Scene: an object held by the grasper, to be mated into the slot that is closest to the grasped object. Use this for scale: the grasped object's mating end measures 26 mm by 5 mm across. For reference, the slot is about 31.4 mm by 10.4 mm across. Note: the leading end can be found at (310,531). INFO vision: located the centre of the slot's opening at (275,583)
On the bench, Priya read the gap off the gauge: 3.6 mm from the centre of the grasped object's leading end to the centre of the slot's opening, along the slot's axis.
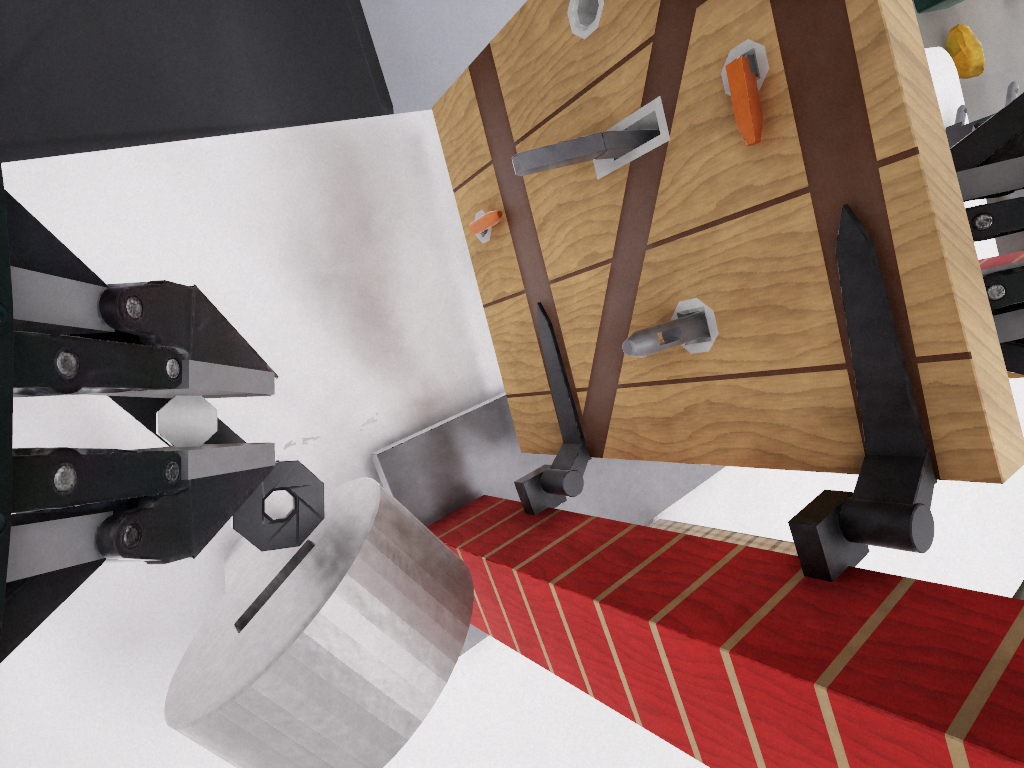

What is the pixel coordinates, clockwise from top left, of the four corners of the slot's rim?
(308,539), (316,544), (238,634), (233,624)
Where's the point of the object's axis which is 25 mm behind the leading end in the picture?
(248,478)
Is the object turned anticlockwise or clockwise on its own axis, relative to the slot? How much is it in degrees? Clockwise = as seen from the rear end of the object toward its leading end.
0.1 deg clockwise
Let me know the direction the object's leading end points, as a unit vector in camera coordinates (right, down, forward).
[0.62, 0.71, 0.33]
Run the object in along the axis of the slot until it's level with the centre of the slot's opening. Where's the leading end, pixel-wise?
(319,538)
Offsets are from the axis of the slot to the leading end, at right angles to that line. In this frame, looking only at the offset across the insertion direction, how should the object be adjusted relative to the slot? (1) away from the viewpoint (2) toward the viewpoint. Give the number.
1
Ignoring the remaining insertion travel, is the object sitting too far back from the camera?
No.
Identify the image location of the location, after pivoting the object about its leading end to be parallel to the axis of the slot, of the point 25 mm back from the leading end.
(247,478)
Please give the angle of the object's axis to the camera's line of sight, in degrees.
74.3
